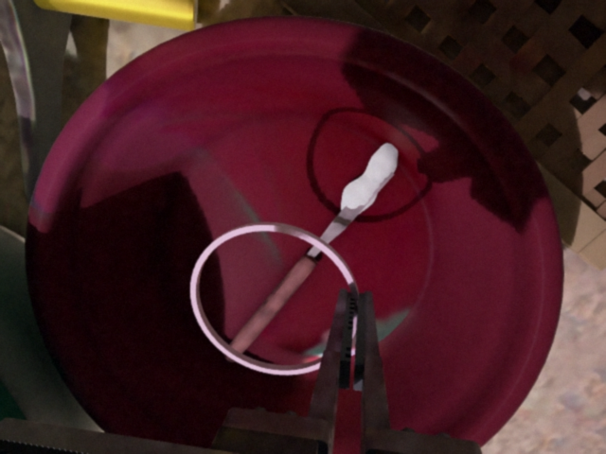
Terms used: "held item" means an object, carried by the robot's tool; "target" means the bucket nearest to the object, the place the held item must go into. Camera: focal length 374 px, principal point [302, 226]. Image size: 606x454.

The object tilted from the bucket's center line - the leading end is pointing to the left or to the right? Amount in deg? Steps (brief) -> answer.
Leading end at [274, 301]
10 mm back along its center line: [269, 312]
If it were straight, that would be at [270, 311]
The difference has a component of 0.8 px to the left
At about 2.08 px/mm, that's 0.8 / 2.08 = 0.4 mm
Its tail end leans asin(0.4 / 10) = 2° that way, so its leading end points to the right
=> 2 degrees right
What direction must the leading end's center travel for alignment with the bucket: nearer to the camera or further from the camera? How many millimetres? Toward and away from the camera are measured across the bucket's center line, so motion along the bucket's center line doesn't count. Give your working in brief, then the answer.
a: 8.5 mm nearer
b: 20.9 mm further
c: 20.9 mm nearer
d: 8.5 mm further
Leading end at [274, 301], bucket at [274, 308]
Gap along the axis ≈ 28.7 mm
Pushed straight in, it lands at [282, 277]
Its miss has a component of 31.7 px nearer to the camera
Scale that way ≈ 1.52 px/mm
Offset = 31.7 / 1.52 = 20.9 mm
=> b
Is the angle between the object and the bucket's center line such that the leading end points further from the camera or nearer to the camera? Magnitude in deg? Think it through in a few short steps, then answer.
Leading end at [274, 301]
10 mm back along its center line: [269, 312]
If it were straight, that would be at [270, 311]
The difference has a component of 1.6 px further from the camera
At about 1.82 px/mm, that's 1.6 / 1.82 = 0.9 mm
Its tail end leans asin(0.9 / 10) = 5° that way, so its leading end points nearer to the camera
=> 5 degrees nearer
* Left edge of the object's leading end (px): [195, 272]
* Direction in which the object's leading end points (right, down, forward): [0.16, -0.36, 0.92]
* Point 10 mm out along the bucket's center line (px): [271, 317]
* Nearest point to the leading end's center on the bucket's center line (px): [265, 335]
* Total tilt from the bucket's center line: 5 degrees
